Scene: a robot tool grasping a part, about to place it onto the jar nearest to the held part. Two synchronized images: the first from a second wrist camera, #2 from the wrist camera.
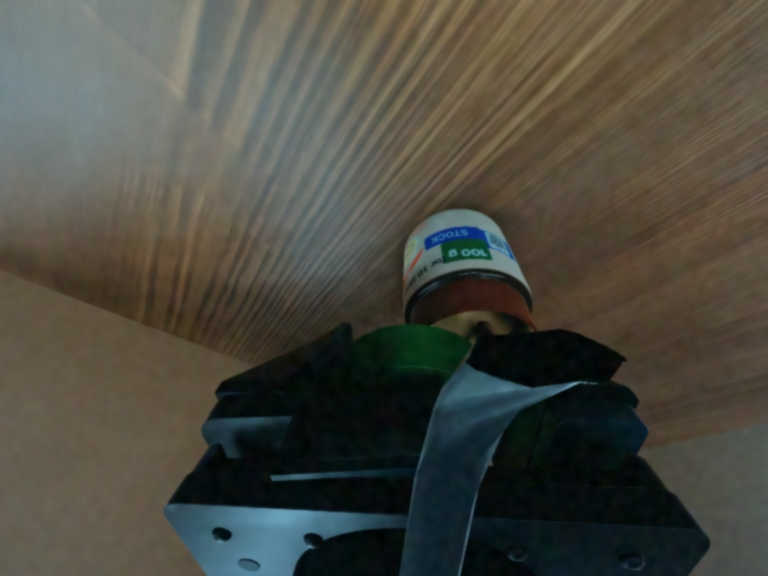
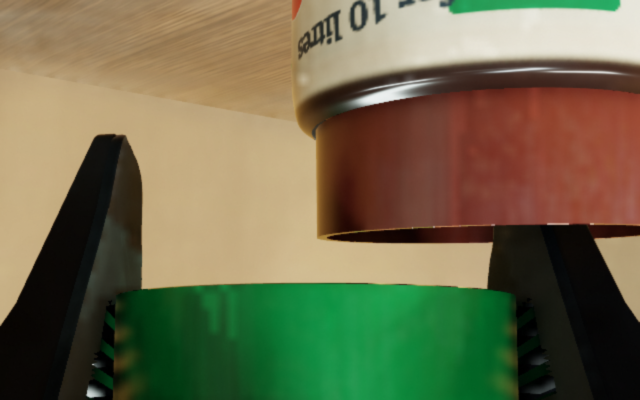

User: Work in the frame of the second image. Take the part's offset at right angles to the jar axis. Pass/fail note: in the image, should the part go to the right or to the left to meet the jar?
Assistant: To the right

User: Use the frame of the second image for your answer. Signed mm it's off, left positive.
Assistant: 30.0 mm

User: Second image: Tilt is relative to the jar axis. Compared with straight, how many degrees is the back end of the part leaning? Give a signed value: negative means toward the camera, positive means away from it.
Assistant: -5°

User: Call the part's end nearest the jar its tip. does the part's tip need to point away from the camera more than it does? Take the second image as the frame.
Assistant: no

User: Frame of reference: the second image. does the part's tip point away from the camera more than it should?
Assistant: yes
